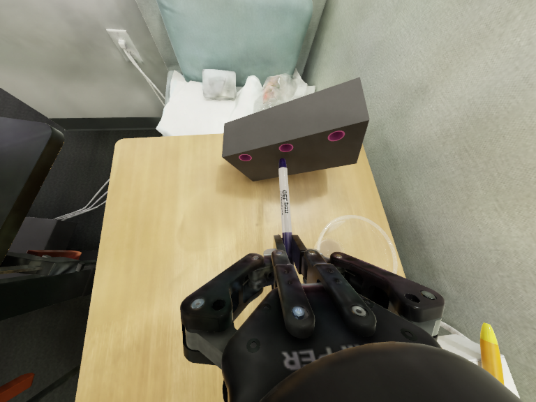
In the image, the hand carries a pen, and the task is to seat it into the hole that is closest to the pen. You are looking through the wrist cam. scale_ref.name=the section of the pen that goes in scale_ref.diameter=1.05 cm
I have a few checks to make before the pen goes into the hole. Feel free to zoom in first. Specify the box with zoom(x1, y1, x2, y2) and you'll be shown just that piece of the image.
zoom(230, 100, 330, 200)
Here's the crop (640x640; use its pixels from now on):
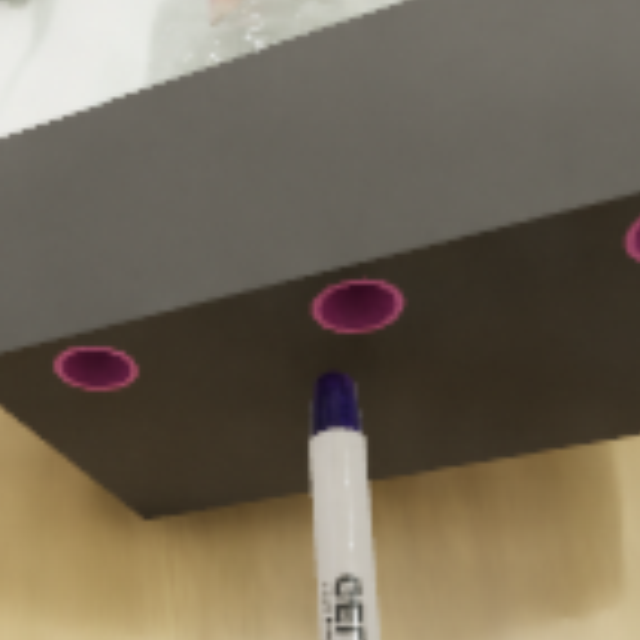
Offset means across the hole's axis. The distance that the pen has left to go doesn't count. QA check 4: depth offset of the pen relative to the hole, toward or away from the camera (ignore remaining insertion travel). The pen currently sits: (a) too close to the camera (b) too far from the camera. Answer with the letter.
b
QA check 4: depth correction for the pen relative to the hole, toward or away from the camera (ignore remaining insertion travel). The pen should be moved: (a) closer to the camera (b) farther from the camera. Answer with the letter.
a
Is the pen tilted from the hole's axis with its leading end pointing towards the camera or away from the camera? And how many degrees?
2° away
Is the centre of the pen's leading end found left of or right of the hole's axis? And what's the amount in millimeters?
5 mm left
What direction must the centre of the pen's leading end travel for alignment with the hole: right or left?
right
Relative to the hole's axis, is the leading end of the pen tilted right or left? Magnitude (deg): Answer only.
1° left
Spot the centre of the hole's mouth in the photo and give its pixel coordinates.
(357, 307)
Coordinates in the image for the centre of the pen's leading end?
(332, 376)
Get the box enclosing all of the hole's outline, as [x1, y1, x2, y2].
[319, 283, 396, 329]
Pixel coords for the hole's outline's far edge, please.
(358, 329)
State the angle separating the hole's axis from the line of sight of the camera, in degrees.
56
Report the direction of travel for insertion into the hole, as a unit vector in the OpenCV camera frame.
[-0.01, -0.96, 0.27]
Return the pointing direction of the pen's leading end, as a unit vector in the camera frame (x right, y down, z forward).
[-0.02, -0.95, 0.30]
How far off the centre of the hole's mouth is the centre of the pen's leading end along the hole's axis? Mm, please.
9 mm
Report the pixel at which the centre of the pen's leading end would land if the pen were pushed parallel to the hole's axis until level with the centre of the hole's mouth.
(331, 336)
